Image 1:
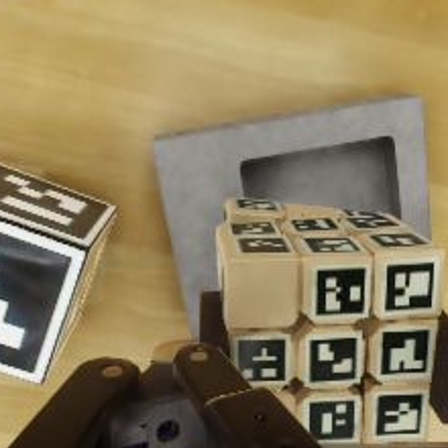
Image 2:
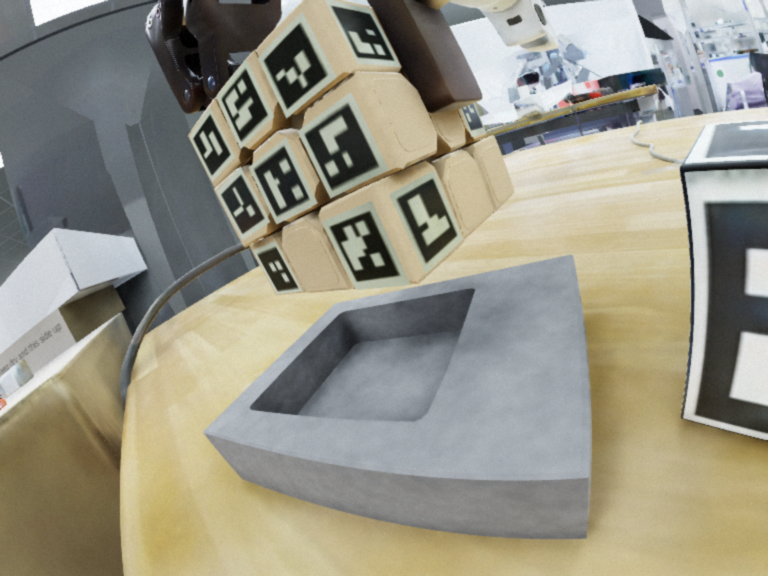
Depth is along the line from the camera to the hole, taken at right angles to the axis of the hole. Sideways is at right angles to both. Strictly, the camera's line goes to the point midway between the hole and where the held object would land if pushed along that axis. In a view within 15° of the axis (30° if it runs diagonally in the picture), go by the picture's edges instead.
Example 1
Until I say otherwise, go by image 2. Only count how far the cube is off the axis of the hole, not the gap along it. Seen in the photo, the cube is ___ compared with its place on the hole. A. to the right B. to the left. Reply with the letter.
A
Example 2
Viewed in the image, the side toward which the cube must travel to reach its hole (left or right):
Left
